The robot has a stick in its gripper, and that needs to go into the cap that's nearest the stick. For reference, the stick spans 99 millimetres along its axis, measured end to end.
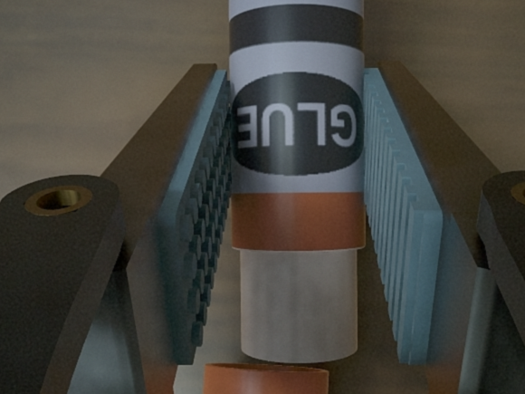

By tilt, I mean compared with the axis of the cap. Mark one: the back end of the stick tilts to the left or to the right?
left
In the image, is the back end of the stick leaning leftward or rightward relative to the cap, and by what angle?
Leftward, 4°
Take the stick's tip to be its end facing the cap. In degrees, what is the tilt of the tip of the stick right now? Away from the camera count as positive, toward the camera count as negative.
+13°
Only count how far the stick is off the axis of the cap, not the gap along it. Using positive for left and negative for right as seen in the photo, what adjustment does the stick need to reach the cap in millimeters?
+6.4 mm
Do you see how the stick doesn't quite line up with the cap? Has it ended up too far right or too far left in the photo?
It's ended up too far right.
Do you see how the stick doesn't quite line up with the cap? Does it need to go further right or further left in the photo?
It needs to go further left.
